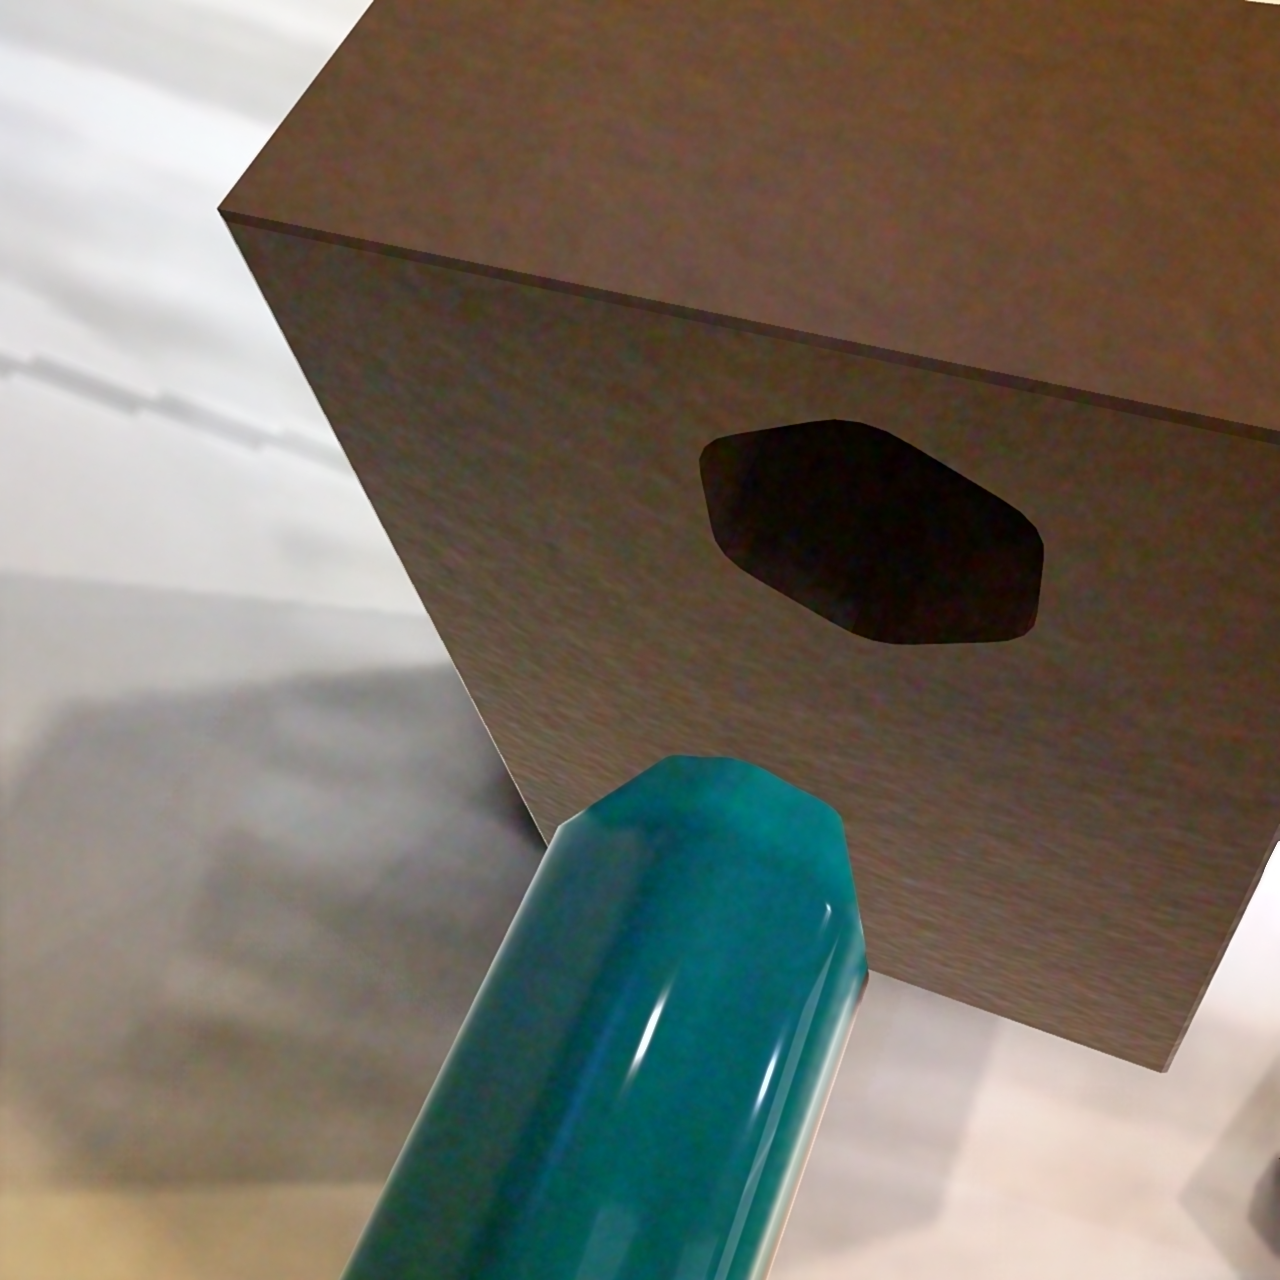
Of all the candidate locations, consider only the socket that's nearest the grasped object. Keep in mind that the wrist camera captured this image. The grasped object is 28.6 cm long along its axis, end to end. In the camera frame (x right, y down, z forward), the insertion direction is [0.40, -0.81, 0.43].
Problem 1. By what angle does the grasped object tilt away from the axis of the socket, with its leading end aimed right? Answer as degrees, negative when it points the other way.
-1
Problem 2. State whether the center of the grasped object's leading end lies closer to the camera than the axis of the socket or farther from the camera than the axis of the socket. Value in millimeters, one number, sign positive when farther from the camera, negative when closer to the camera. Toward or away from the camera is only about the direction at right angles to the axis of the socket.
0.0
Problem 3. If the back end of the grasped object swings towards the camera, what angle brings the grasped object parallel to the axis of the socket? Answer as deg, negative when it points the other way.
2
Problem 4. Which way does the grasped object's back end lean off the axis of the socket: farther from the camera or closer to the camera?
Farther
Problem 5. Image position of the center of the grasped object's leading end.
(760, 790)
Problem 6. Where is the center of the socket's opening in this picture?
(866, 542)
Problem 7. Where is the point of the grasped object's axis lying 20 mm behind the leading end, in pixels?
(634, 1097)
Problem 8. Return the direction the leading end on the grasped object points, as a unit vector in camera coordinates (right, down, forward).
[0.39, -0.83, 0.41]
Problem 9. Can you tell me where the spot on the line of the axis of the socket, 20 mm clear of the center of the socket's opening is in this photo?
(758, 796)
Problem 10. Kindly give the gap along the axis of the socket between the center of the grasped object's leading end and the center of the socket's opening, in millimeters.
19.6 mm
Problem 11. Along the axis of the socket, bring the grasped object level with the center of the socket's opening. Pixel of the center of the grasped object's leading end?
(865, 542)
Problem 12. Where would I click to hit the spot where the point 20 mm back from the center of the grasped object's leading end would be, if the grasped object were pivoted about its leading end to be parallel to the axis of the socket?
(630, 1094)
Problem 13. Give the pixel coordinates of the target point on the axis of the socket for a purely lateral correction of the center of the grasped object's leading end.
(761, 791)
